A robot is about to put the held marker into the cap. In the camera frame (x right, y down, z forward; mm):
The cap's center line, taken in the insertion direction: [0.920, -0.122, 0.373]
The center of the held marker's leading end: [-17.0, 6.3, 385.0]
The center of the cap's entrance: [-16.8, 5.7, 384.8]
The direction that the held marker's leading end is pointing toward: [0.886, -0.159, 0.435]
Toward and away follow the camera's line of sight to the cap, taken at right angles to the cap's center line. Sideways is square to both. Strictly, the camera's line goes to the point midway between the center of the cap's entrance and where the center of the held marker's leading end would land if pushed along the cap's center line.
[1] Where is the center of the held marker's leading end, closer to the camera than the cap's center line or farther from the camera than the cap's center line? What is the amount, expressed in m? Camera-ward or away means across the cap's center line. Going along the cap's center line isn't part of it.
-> 0.0002 m farther

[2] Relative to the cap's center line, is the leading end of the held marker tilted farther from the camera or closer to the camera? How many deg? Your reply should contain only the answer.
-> 4° farther

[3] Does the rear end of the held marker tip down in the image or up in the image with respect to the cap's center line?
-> Down
